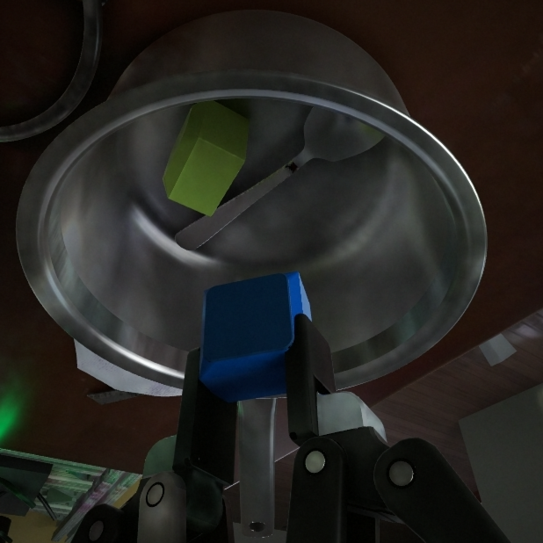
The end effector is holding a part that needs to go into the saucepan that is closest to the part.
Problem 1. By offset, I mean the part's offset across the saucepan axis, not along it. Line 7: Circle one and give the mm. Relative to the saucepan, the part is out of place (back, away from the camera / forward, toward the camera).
Forward, toward the camera, 5.6 mm

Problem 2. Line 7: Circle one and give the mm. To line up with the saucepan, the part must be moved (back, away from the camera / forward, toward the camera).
Back, away from the camera, 5.6 mm

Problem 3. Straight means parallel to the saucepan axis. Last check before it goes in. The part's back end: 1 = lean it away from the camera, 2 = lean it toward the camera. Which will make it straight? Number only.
2

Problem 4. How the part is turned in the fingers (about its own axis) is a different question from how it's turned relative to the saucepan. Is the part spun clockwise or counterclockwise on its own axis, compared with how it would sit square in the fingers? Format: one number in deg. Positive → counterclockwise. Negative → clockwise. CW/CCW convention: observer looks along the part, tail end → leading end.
-13.6

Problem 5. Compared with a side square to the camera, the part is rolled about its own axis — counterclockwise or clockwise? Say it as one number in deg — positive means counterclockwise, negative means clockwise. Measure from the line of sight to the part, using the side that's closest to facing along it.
+15.1

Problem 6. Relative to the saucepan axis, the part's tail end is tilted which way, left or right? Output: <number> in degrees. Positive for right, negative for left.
+3.5

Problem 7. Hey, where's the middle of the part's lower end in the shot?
(257, 295)

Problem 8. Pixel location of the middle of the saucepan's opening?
(256, 295)

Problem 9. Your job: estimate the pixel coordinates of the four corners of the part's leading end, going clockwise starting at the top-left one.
(201, 286), (296, 266), (309, 303), (223, 319)

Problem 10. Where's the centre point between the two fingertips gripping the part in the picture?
(260, 344)

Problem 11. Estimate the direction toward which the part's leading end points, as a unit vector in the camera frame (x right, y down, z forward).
[-0.06, -0.79, 0.60]

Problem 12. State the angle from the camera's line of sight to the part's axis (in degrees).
54.4 degrees

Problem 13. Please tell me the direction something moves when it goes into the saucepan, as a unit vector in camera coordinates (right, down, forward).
[-0.01, -0.74, 0.67]

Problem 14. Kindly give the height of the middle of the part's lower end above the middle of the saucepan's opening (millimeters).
4.4 mm

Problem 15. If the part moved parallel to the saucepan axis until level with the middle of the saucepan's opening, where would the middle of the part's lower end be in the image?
(257, 285)

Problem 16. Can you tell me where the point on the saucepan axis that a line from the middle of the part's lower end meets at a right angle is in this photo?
(256, 305)

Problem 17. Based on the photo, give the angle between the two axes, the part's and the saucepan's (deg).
5.8 degrees
